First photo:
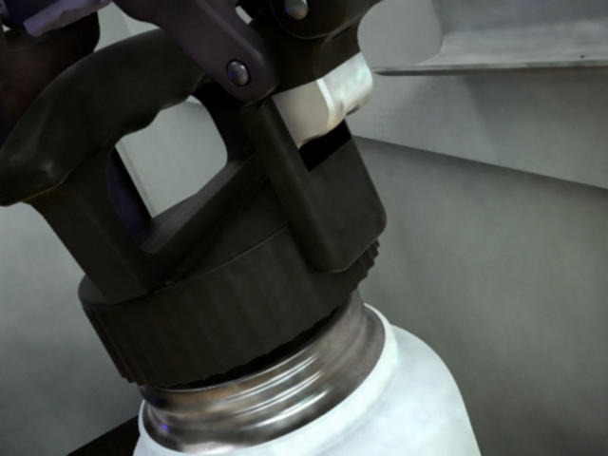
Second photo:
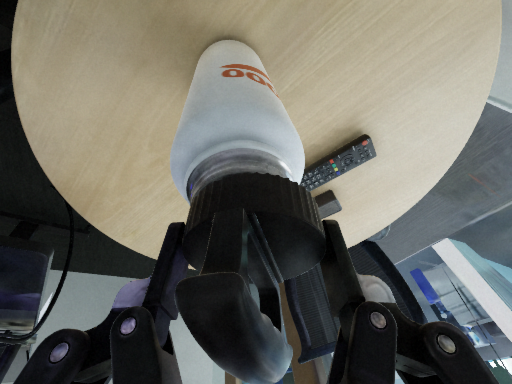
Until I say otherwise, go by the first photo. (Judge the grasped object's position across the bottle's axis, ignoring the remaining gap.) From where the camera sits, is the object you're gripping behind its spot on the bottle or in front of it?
In front
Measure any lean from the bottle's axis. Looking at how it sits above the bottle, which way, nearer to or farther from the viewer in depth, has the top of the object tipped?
Away from the viewer
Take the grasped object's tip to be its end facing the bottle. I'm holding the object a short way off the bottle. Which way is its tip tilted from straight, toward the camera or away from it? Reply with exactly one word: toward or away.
toward
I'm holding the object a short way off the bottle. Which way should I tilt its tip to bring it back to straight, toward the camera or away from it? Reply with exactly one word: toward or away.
away
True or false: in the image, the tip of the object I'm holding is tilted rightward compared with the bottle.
True
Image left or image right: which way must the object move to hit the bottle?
Image left
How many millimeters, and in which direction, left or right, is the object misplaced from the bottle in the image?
3 mm, right
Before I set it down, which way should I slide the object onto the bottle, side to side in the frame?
Left
